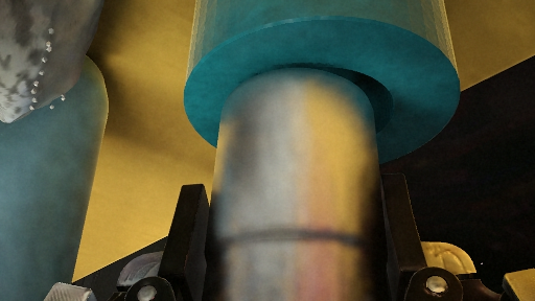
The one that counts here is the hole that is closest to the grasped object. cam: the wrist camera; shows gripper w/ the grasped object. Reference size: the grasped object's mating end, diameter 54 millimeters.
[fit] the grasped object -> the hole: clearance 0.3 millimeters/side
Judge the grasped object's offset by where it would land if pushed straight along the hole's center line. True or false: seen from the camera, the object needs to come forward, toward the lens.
False
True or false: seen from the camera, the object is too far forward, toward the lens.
True
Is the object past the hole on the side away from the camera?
No
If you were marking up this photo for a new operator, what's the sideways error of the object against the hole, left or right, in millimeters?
Left, 7.8 mm
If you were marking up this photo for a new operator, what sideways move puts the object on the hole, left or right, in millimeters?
Right, 7.8 mm
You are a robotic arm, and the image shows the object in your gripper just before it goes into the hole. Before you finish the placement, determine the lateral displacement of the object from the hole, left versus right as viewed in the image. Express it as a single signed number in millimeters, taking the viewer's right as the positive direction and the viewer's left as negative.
-7.8 mm
